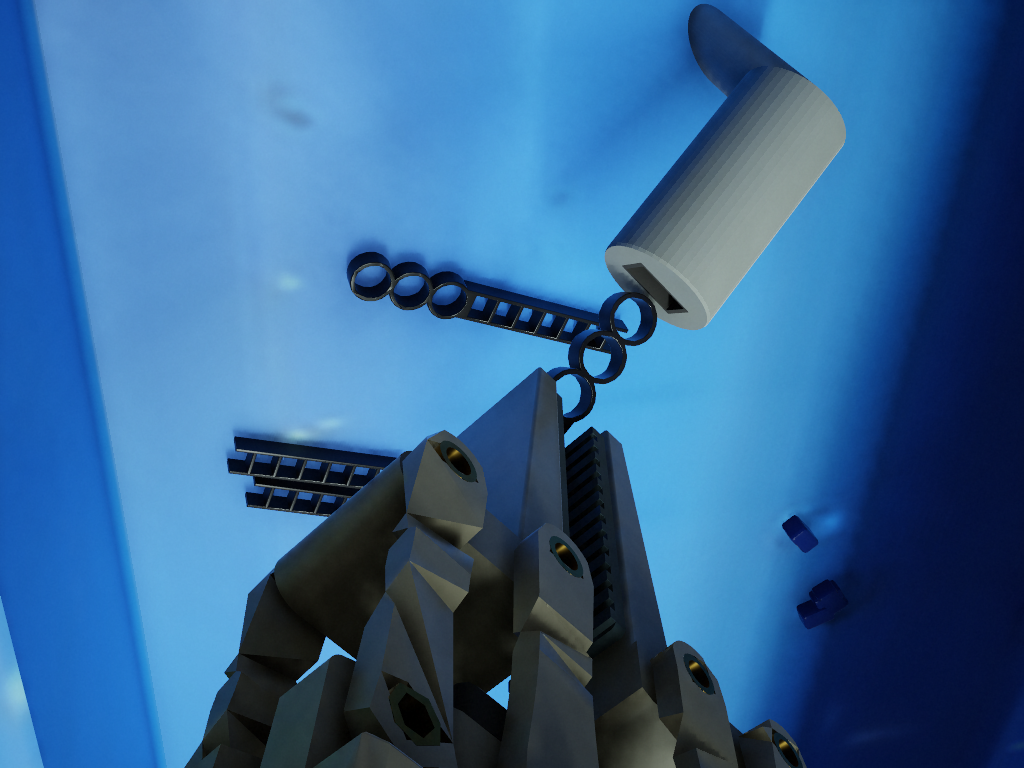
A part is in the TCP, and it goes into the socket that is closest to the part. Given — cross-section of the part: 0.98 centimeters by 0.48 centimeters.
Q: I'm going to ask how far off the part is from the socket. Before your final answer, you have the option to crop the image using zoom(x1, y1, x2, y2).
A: zoom(550, 190, 760, 400)
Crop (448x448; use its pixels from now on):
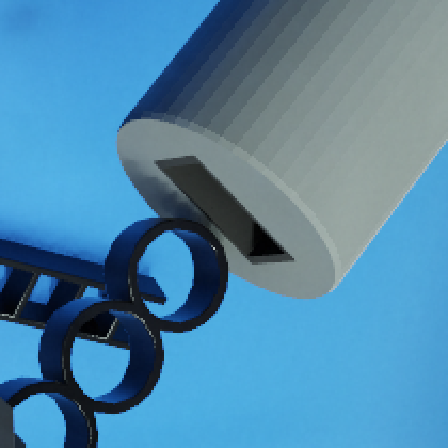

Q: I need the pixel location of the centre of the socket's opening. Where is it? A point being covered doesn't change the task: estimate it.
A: (223, 210)

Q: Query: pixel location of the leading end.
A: (200, 232)

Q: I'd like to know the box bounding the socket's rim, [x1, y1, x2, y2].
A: [162, 163, 285, 256]

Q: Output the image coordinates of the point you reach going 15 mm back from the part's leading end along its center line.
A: (93, 363)

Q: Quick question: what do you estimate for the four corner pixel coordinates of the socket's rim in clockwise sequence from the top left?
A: (162, 168), (198, 163), (285, 253), (248, 256)

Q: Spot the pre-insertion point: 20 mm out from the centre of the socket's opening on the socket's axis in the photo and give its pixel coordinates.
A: (84, 390)

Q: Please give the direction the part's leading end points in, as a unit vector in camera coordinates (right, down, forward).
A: [0.63, -0.76, 0.17]

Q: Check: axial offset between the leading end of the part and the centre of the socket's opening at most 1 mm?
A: yes

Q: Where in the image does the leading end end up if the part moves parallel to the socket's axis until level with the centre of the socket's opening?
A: (206, 224)

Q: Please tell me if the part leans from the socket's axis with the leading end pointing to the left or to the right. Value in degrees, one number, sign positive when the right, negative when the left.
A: 1

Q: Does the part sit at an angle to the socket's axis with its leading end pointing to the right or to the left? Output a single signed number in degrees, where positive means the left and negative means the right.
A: -1

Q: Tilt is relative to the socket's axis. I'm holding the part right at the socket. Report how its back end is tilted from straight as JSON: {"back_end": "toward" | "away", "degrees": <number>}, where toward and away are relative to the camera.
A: {"back_end": "away", "degrees": 4}

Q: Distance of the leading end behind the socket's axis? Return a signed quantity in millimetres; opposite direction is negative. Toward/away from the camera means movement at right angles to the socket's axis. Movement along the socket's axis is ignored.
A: 5

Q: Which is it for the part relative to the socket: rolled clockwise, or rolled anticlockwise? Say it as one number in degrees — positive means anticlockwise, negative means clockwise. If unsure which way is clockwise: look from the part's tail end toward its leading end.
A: -2
